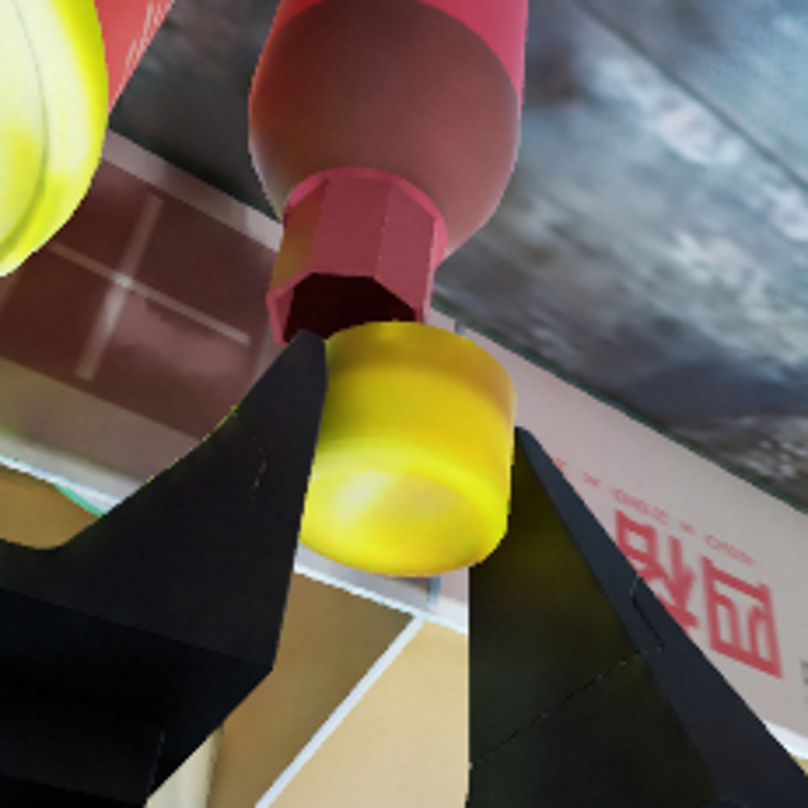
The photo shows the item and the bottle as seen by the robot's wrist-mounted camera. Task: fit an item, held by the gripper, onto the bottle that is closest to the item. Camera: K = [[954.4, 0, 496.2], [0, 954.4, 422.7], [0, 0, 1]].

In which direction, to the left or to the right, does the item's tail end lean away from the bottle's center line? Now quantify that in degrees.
Left, 1°
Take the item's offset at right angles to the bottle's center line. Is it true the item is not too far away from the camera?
Yes
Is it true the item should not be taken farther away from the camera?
No
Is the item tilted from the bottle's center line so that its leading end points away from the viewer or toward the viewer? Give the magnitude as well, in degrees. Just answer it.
0°
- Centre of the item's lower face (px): [411, 386]
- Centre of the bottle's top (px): [347, 325]
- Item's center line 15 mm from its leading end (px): [398, 461]
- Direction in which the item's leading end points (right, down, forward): [0.07, -0.79, 0.61]
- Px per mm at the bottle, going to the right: 5.8
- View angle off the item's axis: 51°
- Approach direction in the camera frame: [0.05, -0.79, 0.61]
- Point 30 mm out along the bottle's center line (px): [319, 466]
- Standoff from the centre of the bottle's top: 15.1 mm
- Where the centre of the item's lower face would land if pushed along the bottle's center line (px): [420, 318]
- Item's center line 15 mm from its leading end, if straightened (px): [401, 461]
